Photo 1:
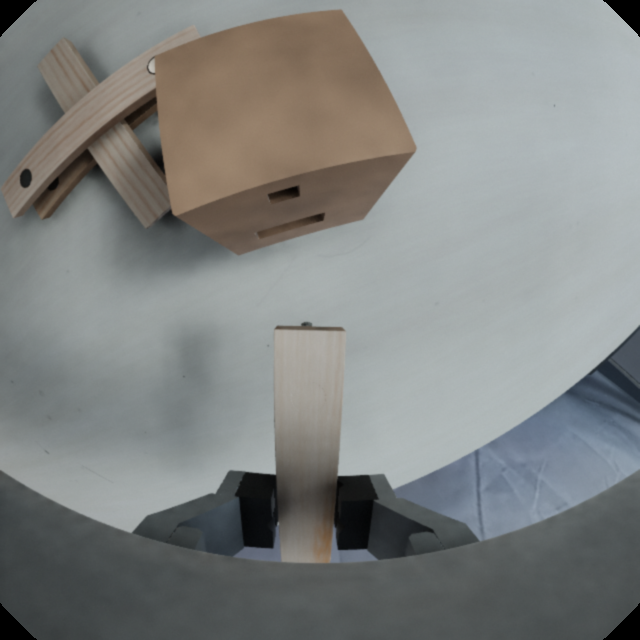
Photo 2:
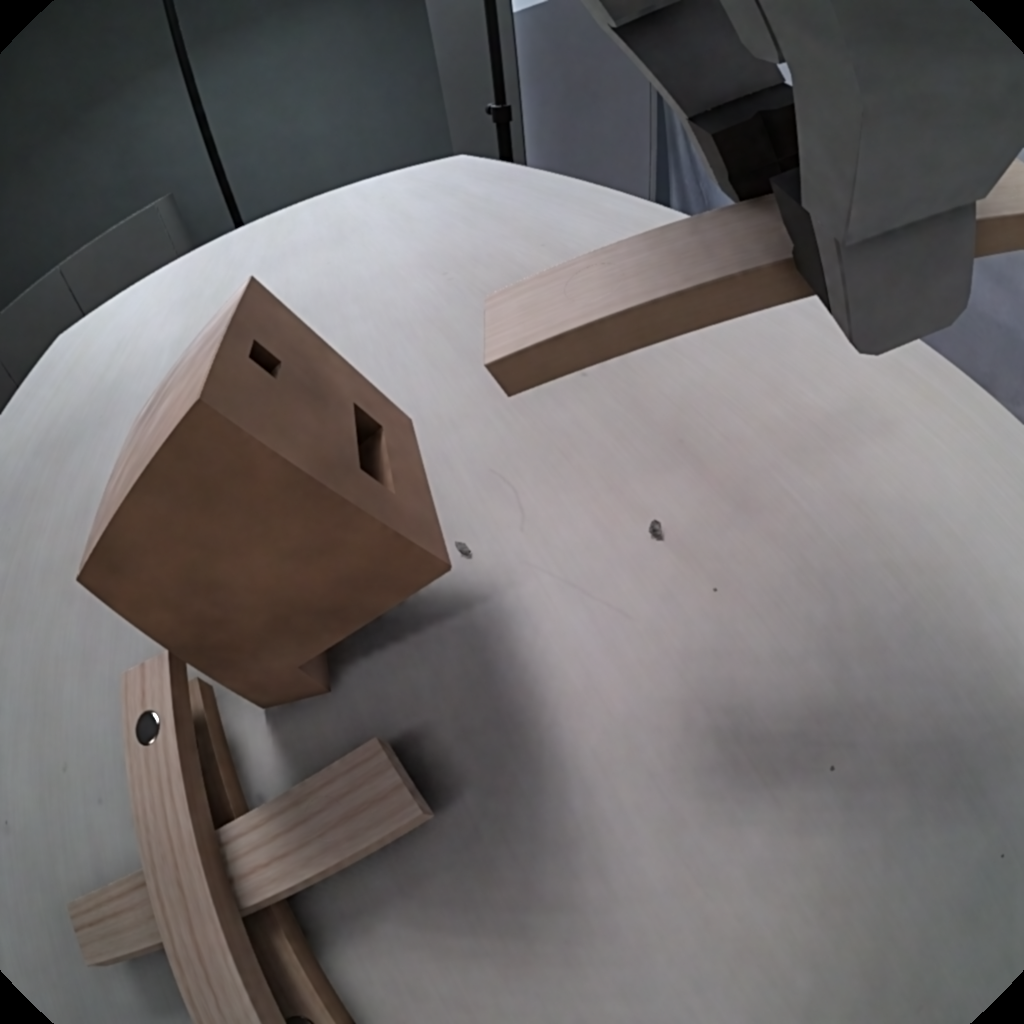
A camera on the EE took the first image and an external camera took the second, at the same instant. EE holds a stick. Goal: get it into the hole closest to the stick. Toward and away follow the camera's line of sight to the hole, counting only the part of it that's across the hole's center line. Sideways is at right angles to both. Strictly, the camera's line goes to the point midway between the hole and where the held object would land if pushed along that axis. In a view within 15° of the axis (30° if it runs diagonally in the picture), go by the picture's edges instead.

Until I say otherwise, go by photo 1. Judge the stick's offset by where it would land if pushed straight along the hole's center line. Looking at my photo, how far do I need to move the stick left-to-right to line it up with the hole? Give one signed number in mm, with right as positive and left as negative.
+3 mm

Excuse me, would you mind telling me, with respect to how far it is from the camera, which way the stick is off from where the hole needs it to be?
Too near the camera

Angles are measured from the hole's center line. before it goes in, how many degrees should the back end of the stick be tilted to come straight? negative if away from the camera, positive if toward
+2.1°

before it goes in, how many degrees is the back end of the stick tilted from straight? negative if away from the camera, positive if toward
-2.1°

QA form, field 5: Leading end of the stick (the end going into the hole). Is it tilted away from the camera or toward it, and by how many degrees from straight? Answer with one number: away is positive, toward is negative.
-2.1°

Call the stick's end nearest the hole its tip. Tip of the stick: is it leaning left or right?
Right.

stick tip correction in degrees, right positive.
-18.5

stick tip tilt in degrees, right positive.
18.5
